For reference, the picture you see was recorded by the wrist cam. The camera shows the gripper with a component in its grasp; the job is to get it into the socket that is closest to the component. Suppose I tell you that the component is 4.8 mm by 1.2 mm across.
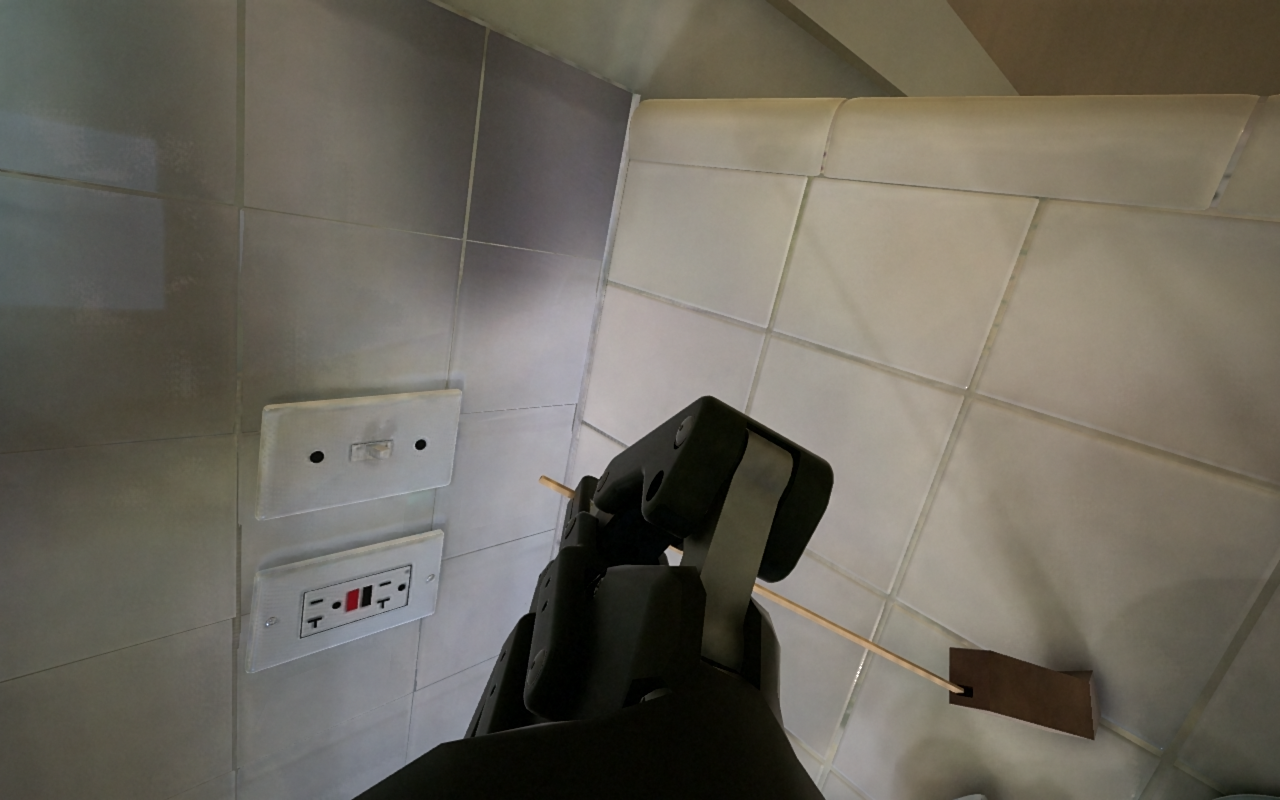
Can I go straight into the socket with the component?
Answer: Not yet. Swing the component's tail end 9° toward the bottom of the picture, pivoting on its leading end. Turn it 8° clockwise, as seen from its tail end. Then push it straight in.
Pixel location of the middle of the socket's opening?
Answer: (964,691)
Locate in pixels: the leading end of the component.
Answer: (959,690)
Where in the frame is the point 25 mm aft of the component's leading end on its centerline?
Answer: (908,665)
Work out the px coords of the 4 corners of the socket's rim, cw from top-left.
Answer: (956,684), (972,686), (973,697), (956,695)
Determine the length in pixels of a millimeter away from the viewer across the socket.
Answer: 2.4
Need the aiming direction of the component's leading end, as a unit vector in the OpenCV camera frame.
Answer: [0.86, 0.48, 0.18]
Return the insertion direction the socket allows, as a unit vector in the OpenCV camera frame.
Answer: [0.90, 0.35, 0.26]
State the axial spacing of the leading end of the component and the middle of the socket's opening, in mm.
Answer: 2.5 mm
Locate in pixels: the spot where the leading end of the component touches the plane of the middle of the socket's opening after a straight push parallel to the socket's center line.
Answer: (964,692)
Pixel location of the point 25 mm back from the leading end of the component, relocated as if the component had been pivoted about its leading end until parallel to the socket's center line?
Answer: (908,676)
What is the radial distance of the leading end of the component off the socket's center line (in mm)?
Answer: 0.5 mm
